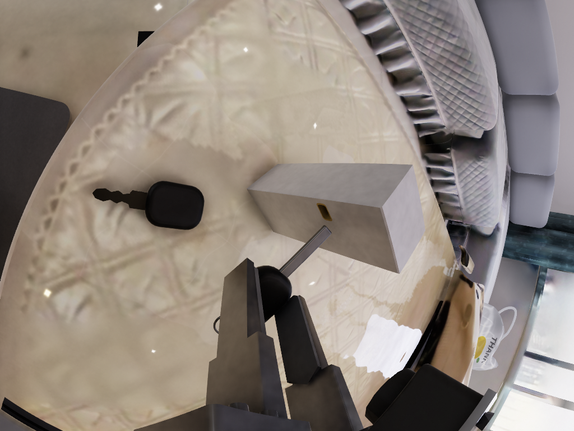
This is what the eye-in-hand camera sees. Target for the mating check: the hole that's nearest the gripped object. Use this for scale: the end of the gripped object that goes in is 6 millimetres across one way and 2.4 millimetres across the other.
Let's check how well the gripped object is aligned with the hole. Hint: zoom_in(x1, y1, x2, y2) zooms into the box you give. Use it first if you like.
zoom_in(270, 200, 370, 300)
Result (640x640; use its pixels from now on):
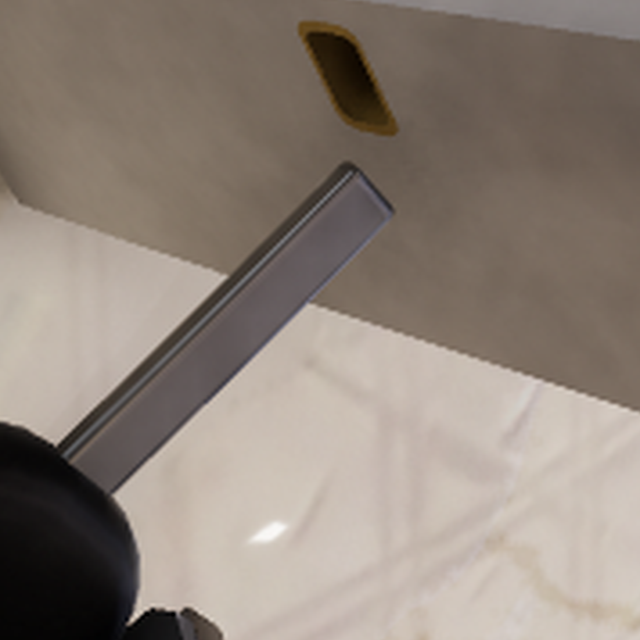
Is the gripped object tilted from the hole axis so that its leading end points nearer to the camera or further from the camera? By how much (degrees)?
22° nearer
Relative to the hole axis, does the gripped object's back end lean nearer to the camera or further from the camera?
further
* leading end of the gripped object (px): [372, 184]
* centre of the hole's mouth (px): [347, 79]
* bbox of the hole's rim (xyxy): [307, 31, 387, 126]
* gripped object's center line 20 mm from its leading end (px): [181, 376]
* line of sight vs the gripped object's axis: 84°
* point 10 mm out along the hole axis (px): [264, 163]
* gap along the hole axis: 5.3 mm
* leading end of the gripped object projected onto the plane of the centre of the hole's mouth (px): [414, 139]
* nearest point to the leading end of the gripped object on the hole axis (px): [304, 123]
